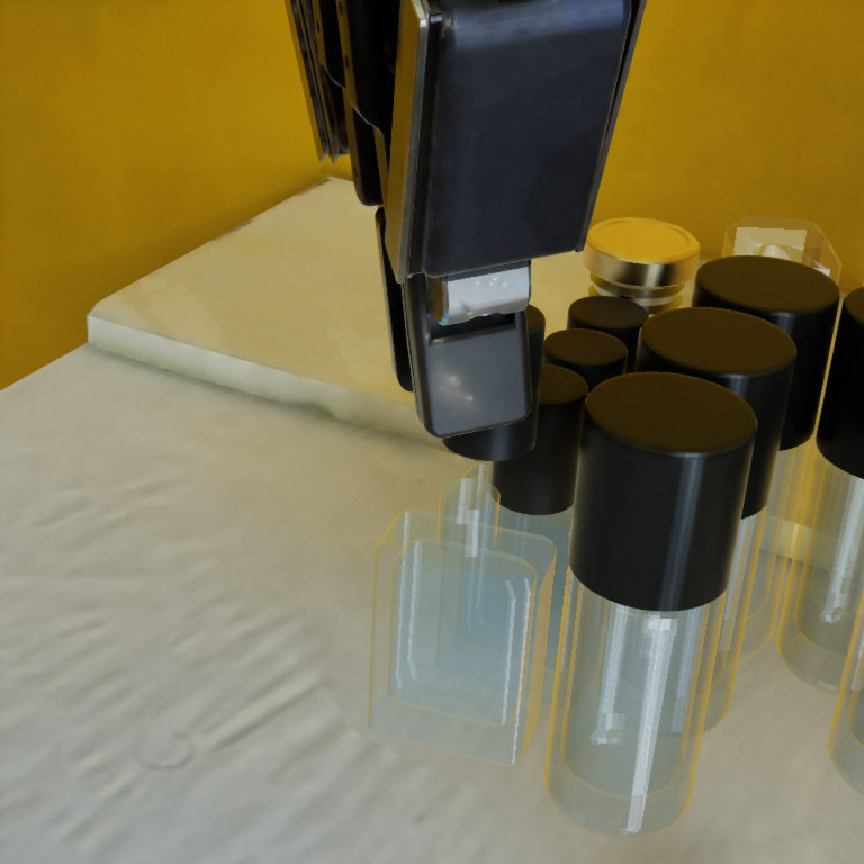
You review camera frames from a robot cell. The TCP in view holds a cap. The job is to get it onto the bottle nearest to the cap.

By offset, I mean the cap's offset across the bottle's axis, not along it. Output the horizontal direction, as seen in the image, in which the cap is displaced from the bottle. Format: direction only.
right
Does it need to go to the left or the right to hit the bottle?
left
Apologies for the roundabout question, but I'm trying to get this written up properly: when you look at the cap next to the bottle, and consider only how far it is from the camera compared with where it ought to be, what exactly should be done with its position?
Move it closer to the camera
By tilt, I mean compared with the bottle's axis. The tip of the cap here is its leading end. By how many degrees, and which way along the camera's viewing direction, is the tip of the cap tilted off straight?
2° toward the camera
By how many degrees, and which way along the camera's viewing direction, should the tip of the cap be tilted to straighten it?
2° away from the camera
